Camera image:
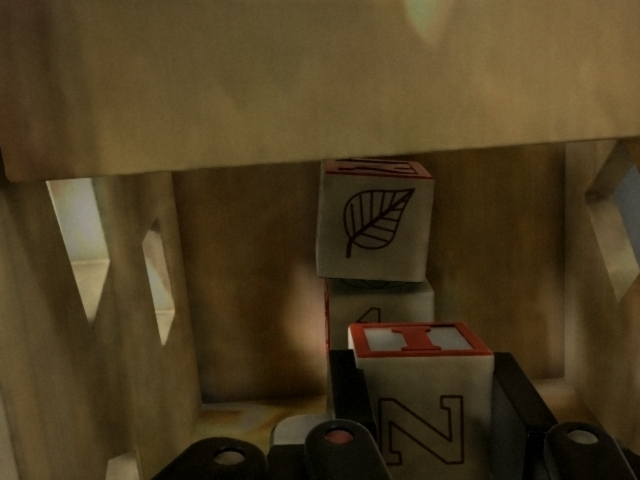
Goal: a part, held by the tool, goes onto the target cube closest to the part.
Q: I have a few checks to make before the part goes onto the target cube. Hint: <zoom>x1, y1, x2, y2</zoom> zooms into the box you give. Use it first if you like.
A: <zoom>230, 190, 520, 480</zoom>
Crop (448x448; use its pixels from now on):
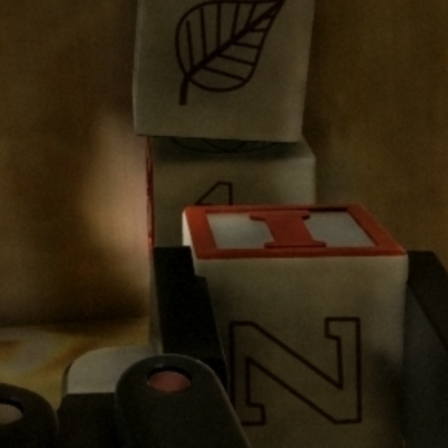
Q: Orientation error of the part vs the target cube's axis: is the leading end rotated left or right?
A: left
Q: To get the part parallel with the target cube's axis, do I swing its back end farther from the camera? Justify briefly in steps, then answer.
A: Leading end at (272, 295)
30 mm back along its center line: (303, 363)
If it were straight, that would be at (300, 388)
The difference has a component of 23.1 px closer to the camera
At about 6.47 px/mm, that's 23.1 / 6.47 = 3.6 mm
Its back end leans asin(3.6 / 30) = 7° that way, so its leading end points farther from the camera
=> yes
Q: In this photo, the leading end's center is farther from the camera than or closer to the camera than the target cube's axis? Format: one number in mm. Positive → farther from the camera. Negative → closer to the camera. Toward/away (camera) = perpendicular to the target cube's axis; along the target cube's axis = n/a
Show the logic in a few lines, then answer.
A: Leading end at (272, 295), target cube at (234, 237)
Gap along the axis ≈ 23.2 mm
Pushed straight on, it lands at (256, 240)
Its miss has a component of 8.3 px farther from the camera
Scale that way ≈ 5.05 px/mm
Offset = 8.3 / 5.05 = 1.6 mm
=> 1.6
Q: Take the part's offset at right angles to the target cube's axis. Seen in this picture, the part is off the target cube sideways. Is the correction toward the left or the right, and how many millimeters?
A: Toward the left, 3.7 mm
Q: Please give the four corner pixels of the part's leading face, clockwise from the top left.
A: (182, 204), (363, 201), (360, 383), (183, 387)
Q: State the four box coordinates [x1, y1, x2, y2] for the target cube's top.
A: [149, 157, 318, 315]
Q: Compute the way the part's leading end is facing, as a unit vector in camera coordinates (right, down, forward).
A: [-0.03, -0.13, 0.99]
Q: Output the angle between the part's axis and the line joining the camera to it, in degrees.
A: 20 degrees
